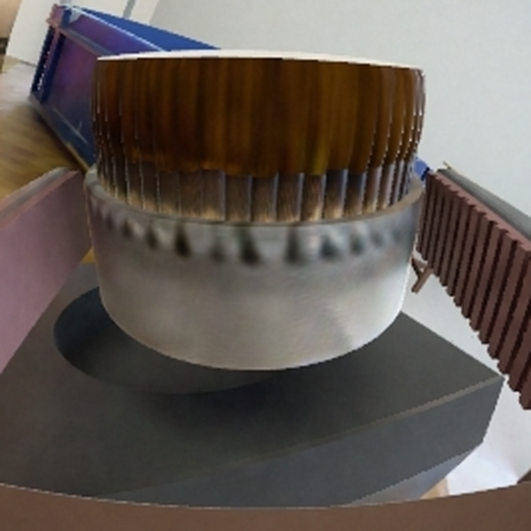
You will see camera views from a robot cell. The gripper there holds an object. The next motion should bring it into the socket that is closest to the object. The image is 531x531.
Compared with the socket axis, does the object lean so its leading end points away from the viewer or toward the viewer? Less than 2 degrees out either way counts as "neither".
away
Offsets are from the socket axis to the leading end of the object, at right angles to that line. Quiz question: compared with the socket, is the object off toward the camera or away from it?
Toward it
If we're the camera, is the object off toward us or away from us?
toward us
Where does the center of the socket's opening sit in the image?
(188, 315)
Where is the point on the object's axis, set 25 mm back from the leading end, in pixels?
(254, 181)
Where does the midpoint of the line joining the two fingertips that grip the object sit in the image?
(253, 191)
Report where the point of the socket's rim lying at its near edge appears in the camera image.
(178, 393)
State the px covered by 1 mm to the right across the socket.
3.2
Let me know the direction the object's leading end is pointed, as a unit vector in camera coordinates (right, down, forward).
[-0.03, 0.86, 0.51]
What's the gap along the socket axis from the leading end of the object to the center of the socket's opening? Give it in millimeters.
19.7 mm
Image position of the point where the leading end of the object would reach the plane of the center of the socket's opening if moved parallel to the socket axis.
(249, 334)
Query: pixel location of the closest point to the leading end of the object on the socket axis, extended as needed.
(186, 254)
